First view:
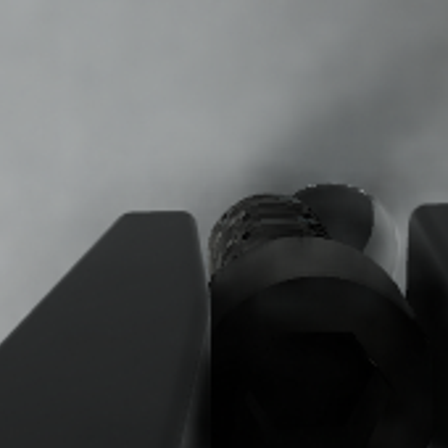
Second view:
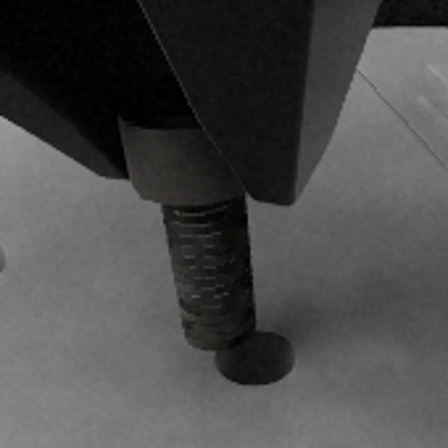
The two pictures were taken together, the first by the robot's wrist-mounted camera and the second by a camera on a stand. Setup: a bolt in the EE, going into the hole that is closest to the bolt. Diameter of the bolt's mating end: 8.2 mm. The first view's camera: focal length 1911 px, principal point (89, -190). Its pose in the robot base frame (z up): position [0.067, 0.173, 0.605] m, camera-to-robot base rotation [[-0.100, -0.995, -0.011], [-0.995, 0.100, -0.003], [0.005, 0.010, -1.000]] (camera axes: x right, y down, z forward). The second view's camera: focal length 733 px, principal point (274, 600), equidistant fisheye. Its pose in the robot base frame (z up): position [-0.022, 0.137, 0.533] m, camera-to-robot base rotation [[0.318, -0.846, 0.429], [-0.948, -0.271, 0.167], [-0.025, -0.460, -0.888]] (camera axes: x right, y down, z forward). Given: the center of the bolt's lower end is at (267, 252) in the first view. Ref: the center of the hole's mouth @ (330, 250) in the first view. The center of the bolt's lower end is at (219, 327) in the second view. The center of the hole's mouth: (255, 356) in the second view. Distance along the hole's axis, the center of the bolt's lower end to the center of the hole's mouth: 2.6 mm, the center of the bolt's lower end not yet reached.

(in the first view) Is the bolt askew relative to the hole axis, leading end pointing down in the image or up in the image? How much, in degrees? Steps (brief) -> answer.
Leading end at (267, 252)
20 mm back along its center line: (300, 346)
If it were straight, that would be at (302, 338)
The difference has a component of 7.7 px down in the image
At about 17.86 px/mm, that's 7.7 / 17.86 = 0.4 mm
Its back end leans asin(0.4 / 20) = 1° that way, so its leading end points up in the image
So: Up, 1 deg
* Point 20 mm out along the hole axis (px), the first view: (376, 334)
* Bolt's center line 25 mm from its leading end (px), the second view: (194, 129)
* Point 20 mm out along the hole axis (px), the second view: (246, 206)
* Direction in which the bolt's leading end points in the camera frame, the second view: [0.04, 0.44, 0.89]
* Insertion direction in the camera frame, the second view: [0.03, 0.46, 0.89]
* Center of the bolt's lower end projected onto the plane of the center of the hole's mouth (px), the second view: (221, 343)
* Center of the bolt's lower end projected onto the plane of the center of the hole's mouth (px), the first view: (264, 243)
